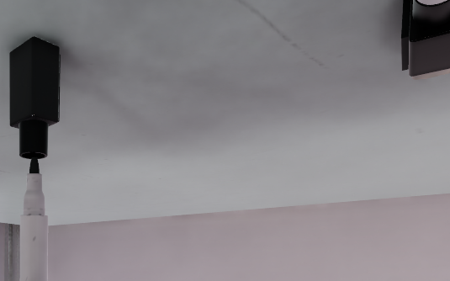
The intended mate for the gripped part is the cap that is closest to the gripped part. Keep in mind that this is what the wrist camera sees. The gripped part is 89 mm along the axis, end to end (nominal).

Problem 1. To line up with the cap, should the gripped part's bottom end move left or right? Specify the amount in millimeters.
0.3 mm left
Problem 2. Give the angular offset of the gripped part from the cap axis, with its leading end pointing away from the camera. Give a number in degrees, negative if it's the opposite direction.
-6
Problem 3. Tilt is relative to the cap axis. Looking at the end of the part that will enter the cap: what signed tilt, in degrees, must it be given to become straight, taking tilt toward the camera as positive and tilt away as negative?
-6°
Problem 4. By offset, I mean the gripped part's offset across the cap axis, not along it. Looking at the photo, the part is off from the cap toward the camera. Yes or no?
Yes
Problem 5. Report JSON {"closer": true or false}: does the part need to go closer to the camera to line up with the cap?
{"closer": false}
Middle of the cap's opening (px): (33, 155)
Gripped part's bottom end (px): (34, 156)
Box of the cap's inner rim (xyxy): [21, 152, 44, 158]
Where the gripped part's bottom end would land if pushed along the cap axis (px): (34, 153)
